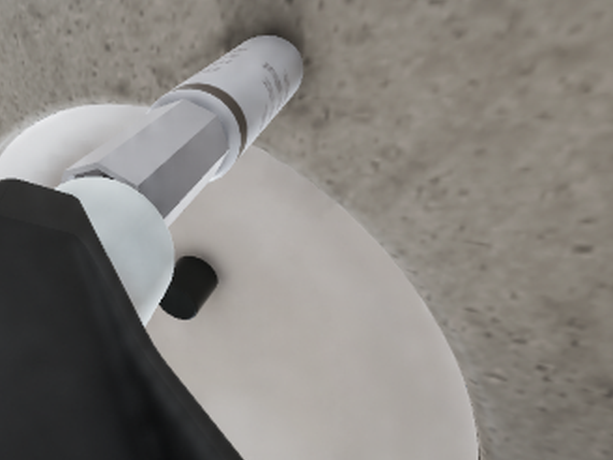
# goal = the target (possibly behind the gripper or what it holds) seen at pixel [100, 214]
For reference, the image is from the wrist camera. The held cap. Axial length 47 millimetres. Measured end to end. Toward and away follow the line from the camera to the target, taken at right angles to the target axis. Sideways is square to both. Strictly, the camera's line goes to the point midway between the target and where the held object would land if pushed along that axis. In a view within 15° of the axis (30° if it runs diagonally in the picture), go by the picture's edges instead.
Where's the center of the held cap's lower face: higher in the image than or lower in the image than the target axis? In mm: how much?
lower, 4.8 mm

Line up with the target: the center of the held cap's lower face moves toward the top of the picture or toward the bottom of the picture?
up

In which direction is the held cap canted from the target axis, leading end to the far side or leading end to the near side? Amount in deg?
far side, 12°

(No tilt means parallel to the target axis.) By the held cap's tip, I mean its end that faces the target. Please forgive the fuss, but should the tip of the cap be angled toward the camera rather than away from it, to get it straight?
Yes

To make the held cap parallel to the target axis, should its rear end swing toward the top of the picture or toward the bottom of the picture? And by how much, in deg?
0°

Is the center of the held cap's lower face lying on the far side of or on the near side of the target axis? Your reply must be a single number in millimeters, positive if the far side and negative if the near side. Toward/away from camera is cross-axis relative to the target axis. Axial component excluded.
-0.1
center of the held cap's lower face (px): (104, 243)
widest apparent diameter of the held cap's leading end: 146 px
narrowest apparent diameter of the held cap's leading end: 119 px
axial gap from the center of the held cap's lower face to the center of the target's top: 5.3 mm
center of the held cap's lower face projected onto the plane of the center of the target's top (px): (116, 231)
